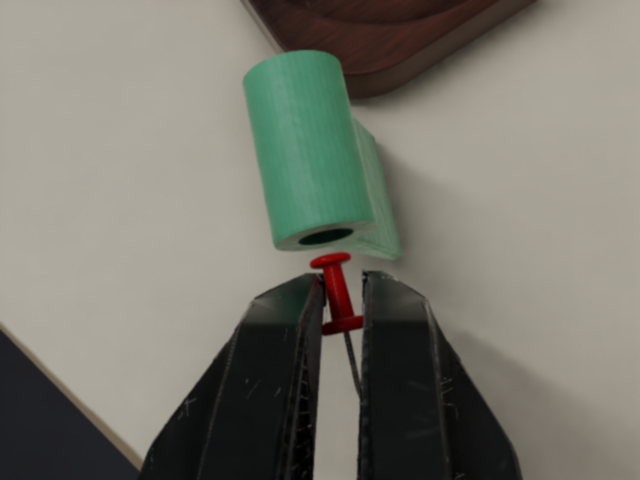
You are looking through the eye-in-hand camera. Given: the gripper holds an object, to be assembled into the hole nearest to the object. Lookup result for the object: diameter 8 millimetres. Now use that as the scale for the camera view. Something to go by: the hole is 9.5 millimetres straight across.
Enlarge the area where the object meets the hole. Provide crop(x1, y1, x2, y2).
crop(200, 180, 450, 430)
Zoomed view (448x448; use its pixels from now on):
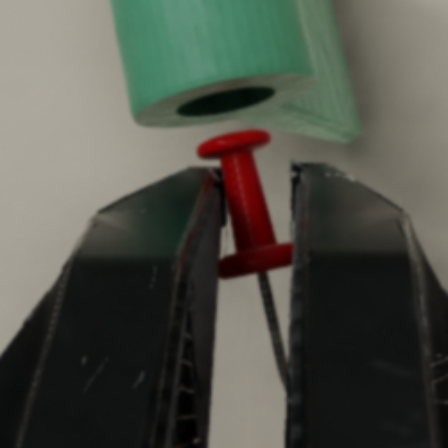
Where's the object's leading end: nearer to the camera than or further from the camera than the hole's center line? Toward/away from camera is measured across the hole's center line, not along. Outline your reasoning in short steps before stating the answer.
Leading end at (231, 133), hole at (225, 102)
Gap along the axis ≈ 3.4 mm
Pushed straight in, it lands at (223, 97)
Its miss has a component of 5.4 px nearer to the camera
Scale that way ≈ 2.31 px/mm
Offset = 5.4 / 2.31 = 2.3 mm
Final answer: Nearer
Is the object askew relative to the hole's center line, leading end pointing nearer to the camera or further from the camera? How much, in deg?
Nearer, 4°
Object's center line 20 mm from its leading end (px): (279, 352)
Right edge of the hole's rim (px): (275, 91)
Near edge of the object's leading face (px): (230, 128)
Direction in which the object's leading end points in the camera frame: [-0.21, -0.97, 0.15]
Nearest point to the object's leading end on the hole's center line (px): (233, 137)
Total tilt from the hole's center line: 4°
